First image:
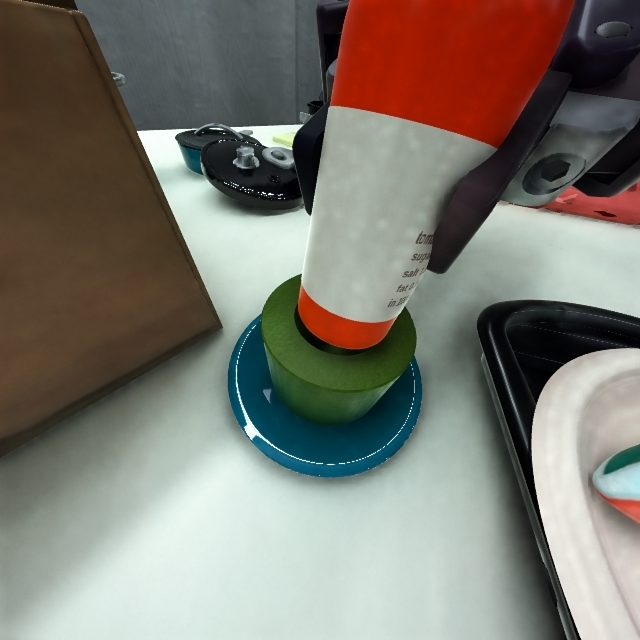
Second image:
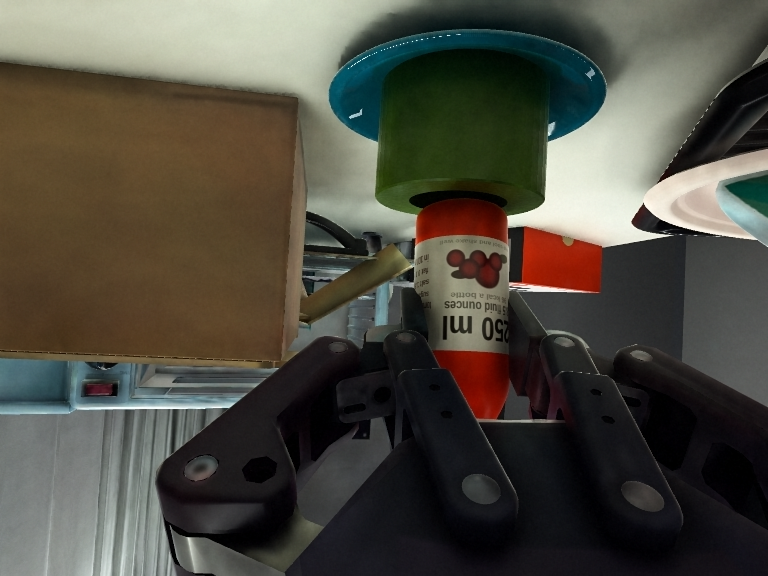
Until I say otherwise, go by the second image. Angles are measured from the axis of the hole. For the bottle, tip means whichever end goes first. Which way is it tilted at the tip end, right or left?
left

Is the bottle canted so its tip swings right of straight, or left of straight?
Left

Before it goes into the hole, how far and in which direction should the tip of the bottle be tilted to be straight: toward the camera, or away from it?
10° toward the camera

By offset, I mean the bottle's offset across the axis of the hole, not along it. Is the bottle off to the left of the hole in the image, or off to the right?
It's off to the right.

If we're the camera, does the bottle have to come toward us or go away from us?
toward us
